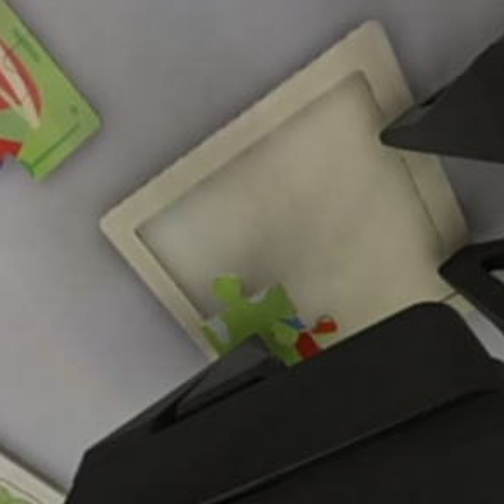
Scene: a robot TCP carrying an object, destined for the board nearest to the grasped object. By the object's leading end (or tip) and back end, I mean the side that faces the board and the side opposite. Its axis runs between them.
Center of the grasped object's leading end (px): (263, 340)
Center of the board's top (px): (307, 258)
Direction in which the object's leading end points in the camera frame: [0.09, -0.49, 0.87]
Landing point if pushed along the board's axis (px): (255, 296)
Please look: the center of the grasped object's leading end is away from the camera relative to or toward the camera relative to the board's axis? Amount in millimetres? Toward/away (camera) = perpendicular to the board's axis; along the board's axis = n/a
7.4 mm away
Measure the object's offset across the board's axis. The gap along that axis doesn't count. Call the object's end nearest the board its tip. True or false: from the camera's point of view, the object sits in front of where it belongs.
False
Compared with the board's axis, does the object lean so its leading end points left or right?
Right
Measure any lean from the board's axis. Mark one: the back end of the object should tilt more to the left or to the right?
right
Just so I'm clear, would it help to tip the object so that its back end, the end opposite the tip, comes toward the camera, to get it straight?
No
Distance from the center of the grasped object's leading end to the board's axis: 23.6 mm
